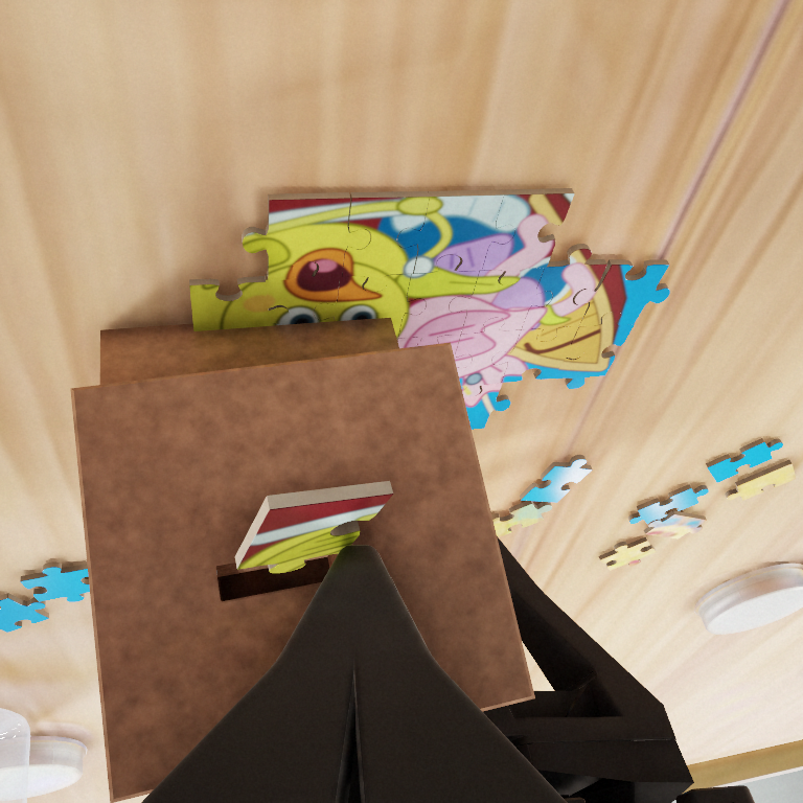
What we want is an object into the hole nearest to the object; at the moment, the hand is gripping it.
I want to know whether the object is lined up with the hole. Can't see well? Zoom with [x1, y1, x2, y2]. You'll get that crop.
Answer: [160, 410, 430, 680]
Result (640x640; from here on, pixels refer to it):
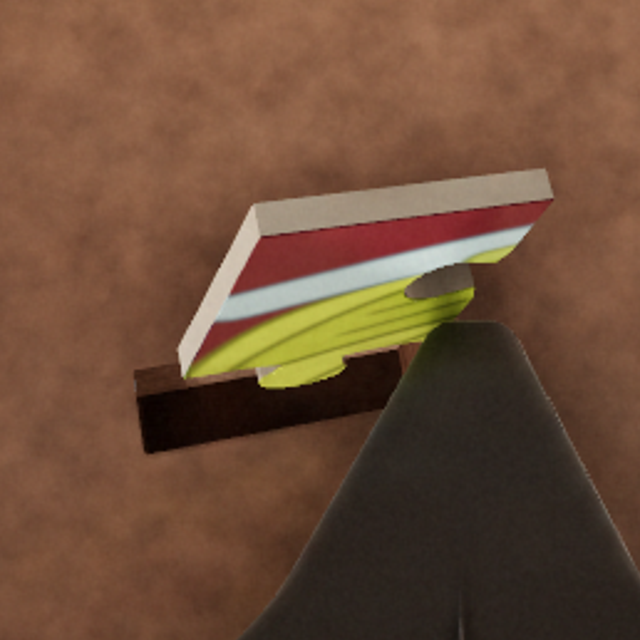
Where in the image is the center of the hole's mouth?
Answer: x=288, y=384
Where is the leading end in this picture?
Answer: x=292, y=371
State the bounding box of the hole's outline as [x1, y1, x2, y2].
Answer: [132, 317, 440, 455]
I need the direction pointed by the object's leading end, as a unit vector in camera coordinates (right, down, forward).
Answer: [-0.34, 0.49, 0.80]
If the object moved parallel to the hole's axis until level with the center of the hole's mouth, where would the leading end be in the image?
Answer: x=284, y=386
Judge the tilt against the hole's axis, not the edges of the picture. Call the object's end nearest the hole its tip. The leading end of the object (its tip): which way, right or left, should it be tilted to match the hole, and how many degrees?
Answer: Right, 9°
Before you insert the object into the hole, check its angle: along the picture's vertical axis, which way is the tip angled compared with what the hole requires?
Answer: Down
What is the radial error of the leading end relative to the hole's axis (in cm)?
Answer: 0.02
